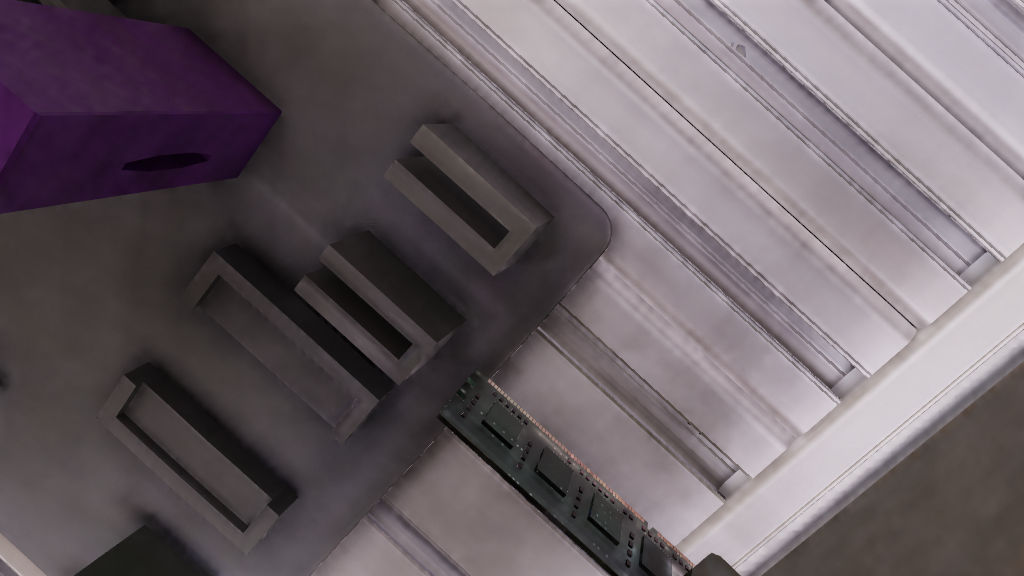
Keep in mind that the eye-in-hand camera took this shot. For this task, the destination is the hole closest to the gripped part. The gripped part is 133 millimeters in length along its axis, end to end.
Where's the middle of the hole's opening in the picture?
(170, 161)

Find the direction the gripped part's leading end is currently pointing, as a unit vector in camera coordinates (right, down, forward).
[-0.75, -0.66, 0.02]

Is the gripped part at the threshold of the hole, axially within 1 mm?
no

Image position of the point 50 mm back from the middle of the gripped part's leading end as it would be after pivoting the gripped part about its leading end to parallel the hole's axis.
(631, 544)

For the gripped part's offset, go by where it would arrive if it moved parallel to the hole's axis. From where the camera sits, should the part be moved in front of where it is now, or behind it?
behind

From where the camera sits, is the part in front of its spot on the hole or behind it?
in front
